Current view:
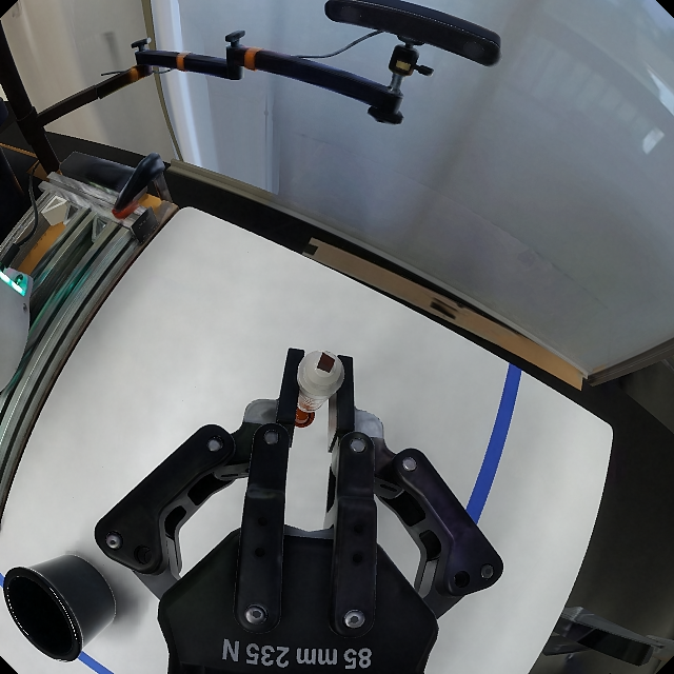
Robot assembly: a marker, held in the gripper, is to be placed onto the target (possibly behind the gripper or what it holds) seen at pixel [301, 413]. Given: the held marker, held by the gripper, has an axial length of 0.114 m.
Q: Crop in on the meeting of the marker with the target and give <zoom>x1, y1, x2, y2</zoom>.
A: <zoom>260, 340, 370, 450</zoom>
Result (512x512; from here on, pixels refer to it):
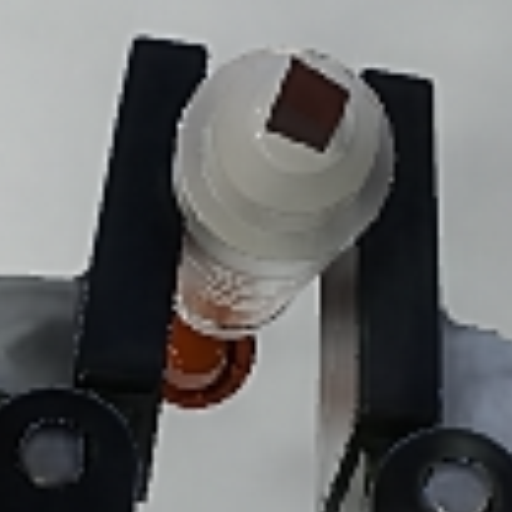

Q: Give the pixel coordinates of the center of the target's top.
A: (195, 341)

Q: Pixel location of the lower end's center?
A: (227, 272)

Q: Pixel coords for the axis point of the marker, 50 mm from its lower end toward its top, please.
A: (251, 225)

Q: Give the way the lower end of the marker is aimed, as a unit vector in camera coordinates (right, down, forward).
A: [-0.13, 0.29, 0.95]

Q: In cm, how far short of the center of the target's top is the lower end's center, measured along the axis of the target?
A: Hard to tell from nearly end-on: probably 0.00 to 1.50 cm. A side view would settle it.

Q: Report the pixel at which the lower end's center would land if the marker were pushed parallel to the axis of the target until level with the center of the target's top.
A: (225, 279)

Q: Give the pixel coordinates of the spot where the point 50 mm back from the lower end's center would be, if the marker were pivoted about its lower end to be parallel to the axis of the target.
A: (261, 194)

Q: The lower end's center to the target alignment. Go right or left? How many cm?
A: left, 0.40 cm

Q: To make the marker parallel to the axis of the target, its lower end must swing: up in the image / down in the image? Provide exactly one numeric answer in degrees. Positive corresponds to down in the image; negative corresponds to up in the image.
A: +4

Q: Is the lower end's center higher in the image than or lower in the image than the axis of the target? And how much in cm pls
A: higher, 0.90 cm

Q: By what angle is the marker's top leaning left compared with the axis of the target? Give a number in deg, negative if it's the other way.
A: +1

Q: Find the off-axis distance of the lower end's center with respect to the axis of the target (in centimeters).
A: 0.98 cm
